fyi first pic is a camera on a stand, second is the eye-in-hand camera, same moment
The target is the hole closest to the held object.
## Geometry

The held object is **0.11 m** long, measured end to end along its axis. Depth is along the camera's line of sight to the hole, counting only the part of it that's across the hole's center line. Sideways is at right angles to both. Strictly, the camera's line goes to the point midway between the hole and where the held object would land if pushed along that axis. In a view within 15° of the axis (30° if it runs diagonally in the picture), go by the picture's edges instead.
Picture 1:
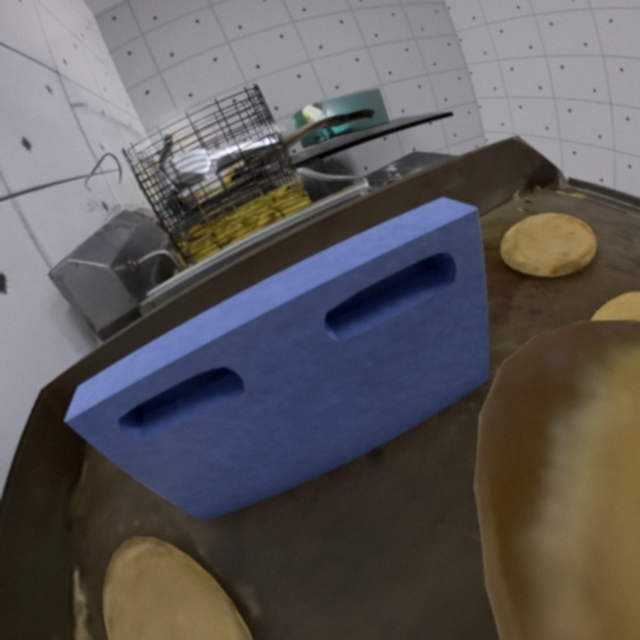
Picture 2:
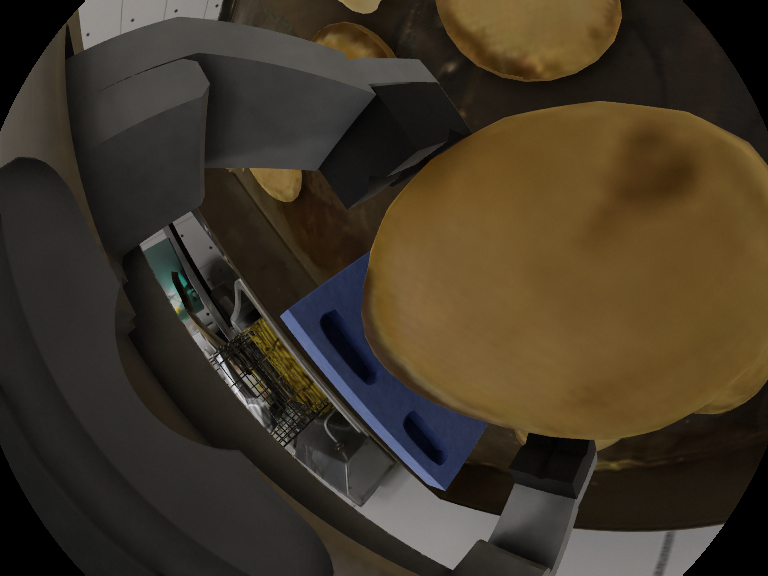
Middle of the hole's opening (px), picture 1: (395, 294)
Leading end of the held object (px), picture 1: (517, 356)
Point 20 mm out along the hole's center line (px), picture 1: (434, 328)
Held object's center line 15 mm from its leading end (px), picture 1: (587, 406)
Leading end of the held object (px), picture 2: (385, 356)
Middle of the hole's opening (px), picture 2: (350, 348)
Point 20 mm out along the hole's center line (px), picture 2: (369, 344)
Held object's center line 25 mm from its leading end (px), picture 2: (426, 350)
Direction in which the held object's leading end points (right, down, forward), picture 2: [-0.46, 0.28, 0.85]
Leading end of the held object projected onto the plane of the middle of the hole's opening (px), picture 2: (333, 363)
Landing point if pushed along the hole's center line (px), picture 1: (386, 258)

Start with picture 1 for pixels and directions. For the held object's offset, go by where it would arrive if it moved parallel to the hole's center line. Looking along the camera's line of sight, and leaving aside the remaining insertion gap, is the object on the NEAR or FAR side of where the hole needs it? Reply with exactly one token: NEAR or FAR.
NEAR

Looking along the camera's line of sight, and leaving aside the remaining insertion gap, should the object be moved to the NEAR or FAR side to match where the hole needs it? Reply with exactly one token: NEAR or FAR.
FAR

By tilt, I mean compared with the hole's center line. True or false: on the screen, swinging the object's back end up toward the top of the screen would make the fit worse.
True

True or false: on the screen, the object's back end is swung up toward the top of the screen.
True

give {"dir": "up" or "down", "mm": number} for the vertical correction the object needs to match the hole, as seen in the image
{"dir": "down", "mm": 6.6}

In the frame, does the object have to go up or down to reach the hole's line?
It has to go down in the frame.
